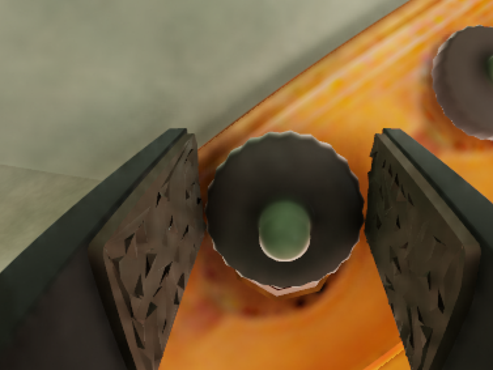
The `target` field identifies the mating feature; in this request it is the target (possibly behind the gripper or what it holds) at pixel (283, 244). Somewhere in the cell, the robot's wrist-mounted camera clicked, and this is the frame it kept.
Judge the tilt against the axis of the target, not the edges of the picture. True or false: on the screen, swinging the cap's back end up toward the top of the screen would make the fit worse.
False
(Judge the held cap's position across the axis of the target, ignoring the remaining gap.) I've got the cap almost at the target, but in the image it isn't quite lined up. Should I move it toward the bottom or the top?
bottom
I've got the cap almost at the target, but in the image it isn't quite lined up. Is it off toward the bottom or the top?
top
